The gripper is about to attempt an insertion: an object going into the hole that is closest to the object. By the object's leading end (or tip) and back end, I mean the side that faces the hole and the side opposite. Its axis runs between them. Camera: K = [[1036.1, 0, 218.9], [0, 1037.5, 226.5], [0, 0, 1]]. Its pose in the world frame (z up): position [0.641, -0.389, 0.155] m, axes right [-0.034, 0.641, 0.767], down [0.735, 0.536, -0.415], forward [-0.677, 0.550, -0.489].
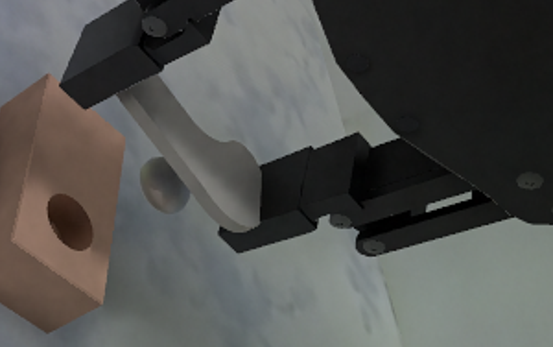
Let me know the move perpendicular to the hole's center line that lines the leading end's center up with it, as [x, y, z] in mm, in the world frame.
[-3.1, -2.1, 0.0]

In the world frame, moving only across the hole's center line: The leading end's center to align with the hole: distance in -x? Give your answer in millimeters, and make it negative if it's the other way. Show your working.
Move down in the image ≈ -3.5 mm, along [0.57, 0.82, 0.00]
Move away from the camera ≈ 1.4 mm, along [-0.82, 0.57, 0.00]
x: -3.5 × 0.57 + 1.4 × -0.82 = -3.1 mm
Answer: 3.1

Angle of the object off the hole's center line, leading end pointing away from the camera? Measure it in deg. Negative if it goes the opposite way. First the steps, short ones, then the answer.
If it were straight, the object would be seen about 58° from end-on
It's seen about 59° from end-on
Its back end leans 59 - 58 = 1° away from the camera, so its leading end points towards the camera
Answer: -1

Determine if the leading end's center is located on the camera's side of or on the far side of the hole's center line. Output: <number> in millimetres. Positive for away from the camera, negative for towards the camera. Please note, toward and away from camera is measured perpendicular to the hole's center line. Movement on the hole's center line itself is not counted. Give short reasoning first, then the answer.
Leading end at (151,192), hole at (70,222)
Gap along the axis ≈ 22.8 mm
Pushed straight in, it lands at (75,237)
Its miss has a component of 3.8 px towards the camera
Scale that way ≈ 2.71 px/mm
Offset = 3.8 / 2.71 = 1.4 mm
Answer: -1.4

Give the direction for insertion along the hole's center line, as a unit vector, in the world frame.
[0.00, 0.00, -1.00]

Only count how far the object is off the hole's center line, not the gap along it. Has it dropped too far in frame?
Yes

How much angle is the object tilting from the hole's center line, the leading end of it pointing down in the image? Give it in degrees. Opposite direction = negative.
-1

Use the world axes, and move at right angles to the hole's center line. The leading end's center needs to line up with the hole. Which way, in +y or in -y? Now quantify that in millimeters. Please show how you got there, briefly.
Move down in the image ≈ -3.5 mm, along [0.57, 0.82, 0.00]
Move away from the camera ≈ 1.4 mm, along [-0.82, 0.57, 0.00]
y: -3.5 × 0.82 + 1.4 × 0.57 = -2.1 mm
Answer: -y, 2.1 mm
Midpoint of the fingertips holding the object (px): (178,139)
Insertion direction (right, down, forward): [-0.77, 0.42, 0.49]
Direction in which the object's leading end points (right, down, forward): [-0.77, 0.41, 0.48]
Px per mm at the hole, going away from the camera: 2.7
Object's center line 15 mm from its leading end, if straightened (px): (206,160)
